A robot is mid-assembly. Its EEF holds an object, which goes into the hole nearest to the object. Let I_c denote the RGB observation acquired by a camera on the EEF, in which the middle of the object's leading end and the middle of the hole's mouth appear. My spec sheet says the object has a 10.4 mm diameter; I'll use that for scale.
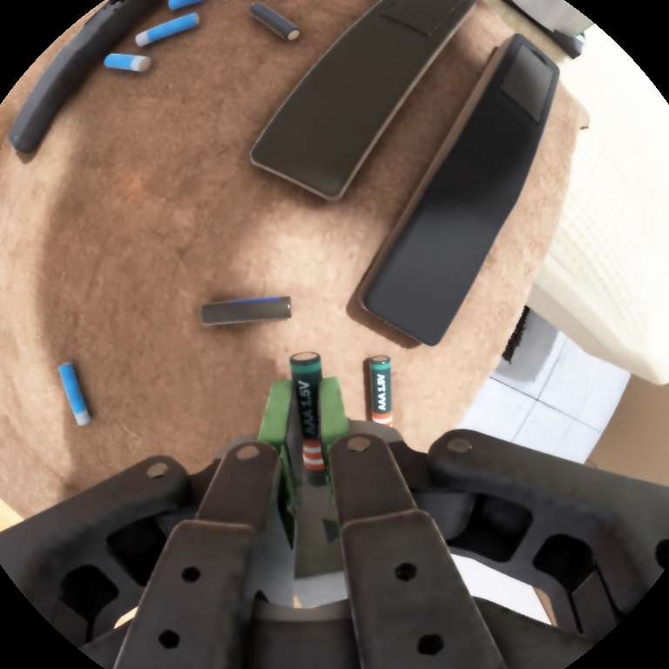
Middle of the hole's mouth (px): (320, 475)
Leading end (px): (318, 464)
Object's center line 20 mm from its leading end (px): (312, 421)
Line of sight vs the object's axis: 51°
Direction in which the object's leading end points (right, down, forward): [0.08, 0.97, 0.23]
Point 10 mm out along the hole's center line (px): (317, 456)
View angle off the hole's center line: 48°
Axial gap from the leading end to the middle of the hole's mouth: 4.4 mm
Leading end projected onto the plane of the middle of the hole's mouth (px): (319, 472)
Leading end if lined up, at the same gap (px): (319, 467)
